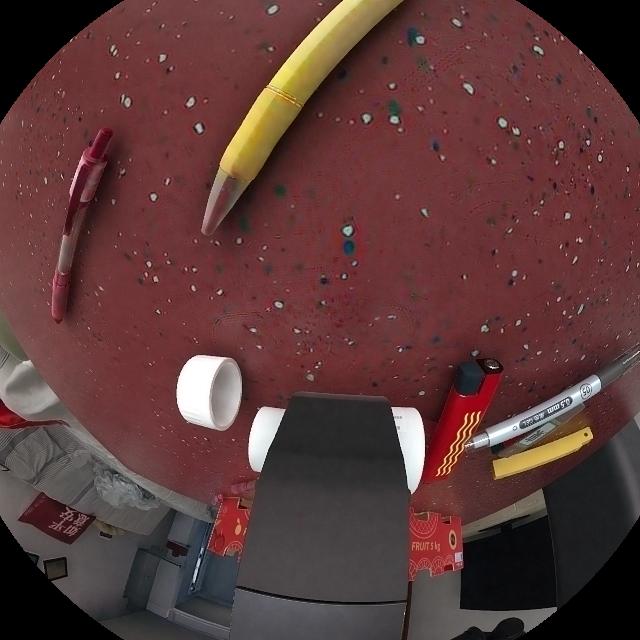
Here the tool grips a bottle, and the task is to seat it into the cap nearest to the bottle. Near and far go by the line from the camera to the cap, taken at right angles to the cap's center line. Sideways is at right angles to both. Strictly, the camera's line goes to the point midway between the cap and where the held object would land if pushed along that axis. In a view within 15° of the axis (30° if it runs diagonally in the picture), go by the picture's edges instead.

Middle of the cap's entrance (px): (227, 394)
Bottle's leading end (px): (261, 439)
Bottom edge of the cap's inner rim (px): (222, 426)
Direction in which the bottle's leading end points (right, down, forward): [-0.99, -0.05, 0.14]
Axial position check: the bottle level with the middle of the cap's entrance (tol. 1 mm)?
No
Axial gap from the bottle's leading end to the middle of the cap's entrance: 16 mm
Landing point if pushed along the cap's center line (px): (223, 431)
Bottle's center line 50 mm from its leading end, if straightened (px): (393, 450)
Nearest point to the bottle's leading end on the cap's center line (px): (265, 400)
